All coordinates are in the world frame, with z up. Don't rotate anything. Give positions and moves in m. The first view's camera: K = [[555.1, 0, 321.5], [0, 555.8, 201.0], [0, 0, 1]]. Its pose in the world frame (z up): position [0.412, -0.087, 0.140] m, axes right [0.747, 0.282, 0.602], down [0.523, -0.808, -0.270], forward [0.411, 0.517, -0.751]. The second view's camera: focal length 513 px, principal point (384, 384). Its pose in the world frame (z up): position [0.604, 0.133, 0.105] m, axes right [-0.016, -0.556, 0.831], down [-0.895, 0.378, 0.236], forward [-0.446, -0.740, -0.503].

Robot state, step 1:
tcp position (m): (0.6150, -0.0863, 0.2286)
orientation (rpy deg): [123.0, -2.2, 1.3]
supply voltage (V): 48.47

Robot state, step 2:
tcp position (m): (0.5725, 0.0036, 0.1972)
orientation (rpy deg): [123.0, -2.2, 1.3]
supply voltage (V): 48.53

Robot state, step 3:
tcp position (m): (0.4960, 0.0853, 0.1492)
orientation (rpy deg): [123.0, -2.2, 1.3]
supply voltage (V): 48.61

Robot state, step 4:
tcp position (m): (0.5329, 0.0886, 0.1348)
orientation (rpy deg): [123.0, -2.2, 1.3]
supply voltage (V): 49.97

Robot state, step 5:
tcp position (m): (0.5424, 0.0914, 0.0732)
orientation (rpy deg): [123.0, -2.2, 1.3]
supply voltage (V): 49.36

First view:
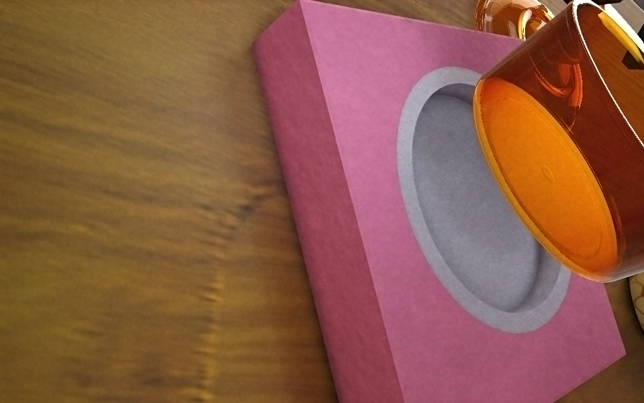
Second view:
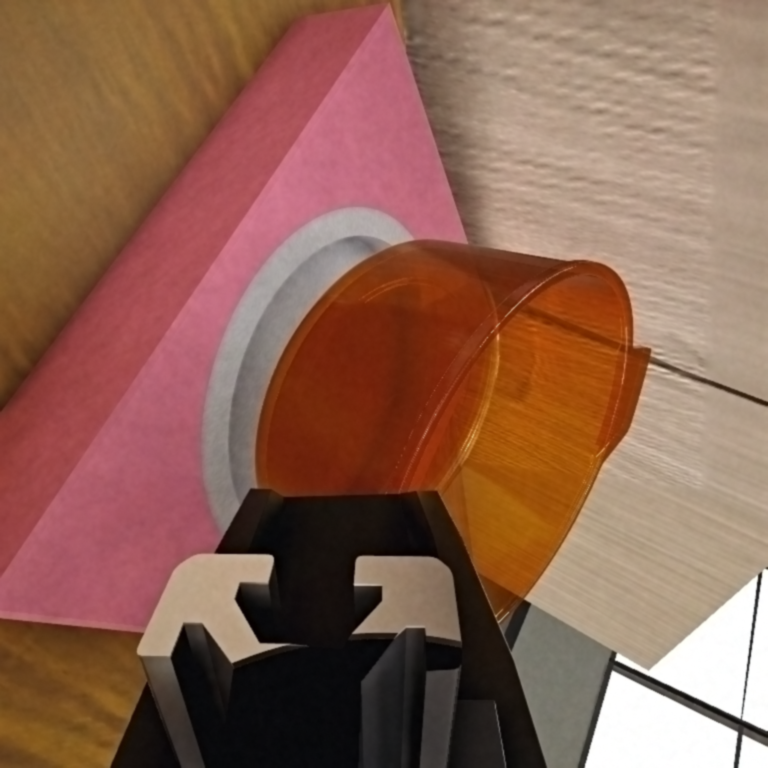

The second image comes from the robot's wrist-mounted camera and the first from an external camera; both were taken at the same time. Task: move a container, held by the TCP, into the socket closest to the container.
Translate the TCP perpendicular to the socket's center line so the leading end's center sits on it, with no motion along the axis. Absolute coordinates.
(0.5380, 0.0863, 0.0732)
